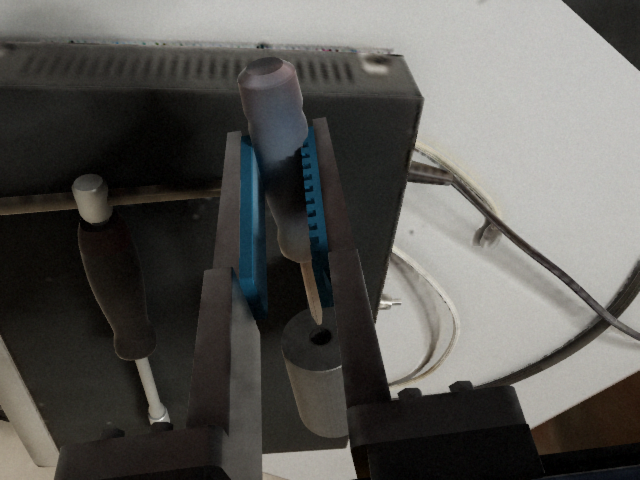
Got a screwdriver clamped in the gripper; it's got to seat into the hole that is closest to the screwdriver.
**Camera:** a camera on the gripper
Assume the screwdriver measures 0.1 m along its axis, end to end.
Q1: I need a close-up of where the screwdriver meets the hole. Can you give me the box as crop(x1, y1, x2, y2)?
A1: crop(250, 260, 360, 370)
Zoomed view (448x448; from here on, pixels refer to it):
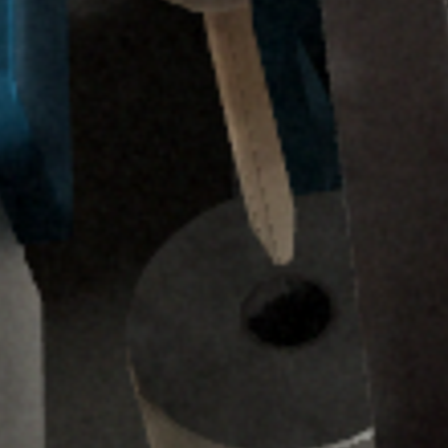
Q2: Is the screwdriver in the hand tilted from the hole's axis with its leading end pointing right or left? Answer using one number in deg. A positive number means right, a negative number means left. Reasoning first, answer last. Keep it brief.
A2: Leading end at [281, 258]
20 mm back along its center line: [249, 110]
If it were straight, that would be at [252, 106]
The difference has a component of 4.3 px left
At about 12.11 px/mm, that's 4.3 / 12.11 = 0.4 mm
Its rear end leans asin(0.4 / 20) = 1° that way, so its leading end points right
Final answer: +1
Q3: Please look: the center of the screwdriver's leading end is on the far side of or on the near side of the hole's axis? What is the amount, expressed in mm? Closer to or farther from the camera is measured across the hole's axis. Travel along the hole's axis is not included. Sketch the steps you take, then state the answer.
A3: Leading end at [281, 258], hole at [289, 312]
Gap along the axis ≈ 4.7 mm
Pushed straight in, it lands at [288, 291]
Its miss has a component of 20.4 px to the far side
Scale that way ≈ 8.86 px/mm
Offset = 20.4 / 8.86 = 2.3 mm
Final answer: 2.3 mm to the far side
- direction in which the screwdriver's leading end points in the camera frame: [0.13, 0.71, 0.69]
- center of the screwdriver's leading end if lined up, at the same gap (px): [283, 279]
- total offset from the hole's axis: 2.3 mm
